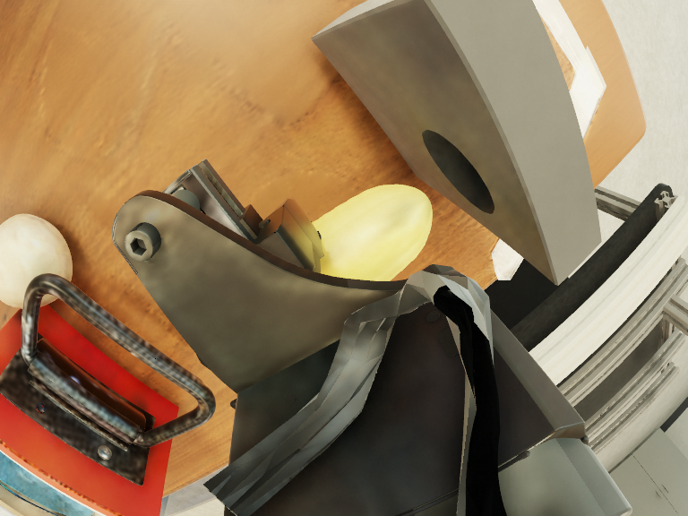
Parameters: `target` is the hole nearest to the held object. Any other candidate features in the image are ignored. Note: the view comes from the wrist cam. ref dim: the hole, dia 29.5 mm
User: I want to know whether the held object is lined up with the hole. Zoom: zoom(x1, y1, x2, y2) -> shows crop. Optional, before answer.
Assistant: zoom(300, 60, 550, 310)
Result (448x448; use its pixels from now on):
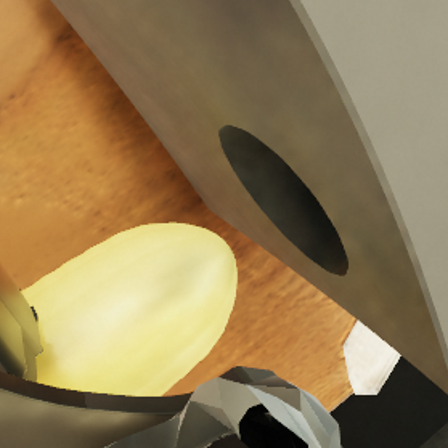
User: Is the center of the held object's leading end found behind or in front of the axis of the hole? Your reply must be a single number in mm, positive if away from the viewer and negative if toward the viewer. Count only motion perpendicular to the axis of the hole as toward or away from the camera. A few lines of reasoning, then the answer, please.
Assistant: Leading end at [227, 245], hole at [282, 201]
Gap along the axis ≈ 9.1 mm
Pushed straight in, it lands at [264, 213]
Its miss has a component of 21.3 px away from the viewer
Scale that way ≈ 1.43 px/mm
Offset = 21.3 / 1.43 = 14.9 mm
So: 14.9
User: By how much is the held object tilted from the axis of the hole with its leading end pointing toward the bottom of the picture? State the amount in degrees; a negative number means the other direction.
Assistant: 3
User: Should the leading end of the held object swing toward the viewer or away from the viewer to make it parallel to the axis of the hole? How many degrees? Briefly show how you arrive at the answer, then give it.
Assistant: If it were straight, the held object would be seen about 81° from end-on
It's seen about 79° from end-on
Its tail end leans 81 - 79 = 2° toward the viewer, so its leading end points away from the viewer
So: toward, 2°
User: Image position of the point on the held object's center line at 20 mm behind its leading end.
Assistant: [137, 312]
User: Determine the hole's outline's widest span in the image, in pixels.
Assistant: 192 px
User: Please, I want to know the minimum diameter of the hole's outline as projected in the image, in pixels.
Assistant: 50 px
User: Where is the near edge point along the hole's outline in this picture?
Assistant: [304, 182]
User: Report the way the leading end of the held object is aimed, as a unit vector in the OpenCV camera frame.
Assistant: [0.80, -0.59, -0.11]
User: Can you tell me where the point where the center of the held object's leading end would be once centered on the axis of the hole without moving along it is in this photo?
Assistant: [239, 237]
